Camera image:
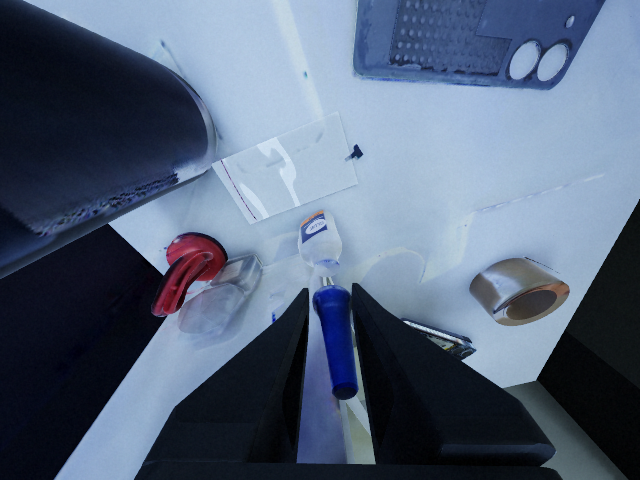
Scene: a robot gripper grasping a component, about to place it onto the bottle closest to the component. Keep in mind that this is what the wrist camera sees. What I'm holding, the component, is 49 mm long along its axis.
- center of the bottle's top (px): (327, 268)
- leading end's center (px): (331, 299)
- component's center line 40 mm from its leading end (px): (342, 369)
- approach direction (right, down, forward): [-0.08, -0.52, 0.85]
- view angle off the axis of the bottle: 40 degrees
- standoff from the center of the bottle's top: 25 mm
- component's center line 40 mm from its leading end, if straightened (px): (344, 375)
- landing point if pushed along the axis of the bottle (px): (326, 270)
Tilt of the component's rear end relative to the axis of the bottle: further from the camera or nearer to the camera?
nearer
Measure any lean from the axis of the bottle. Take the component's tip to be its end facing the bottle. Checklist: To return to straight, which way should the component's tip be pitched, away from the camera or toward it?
The tip should be pitched 7° toward the camera.
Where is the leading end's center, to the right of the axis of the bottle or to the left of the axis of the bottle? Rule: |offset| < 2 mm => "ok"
ok
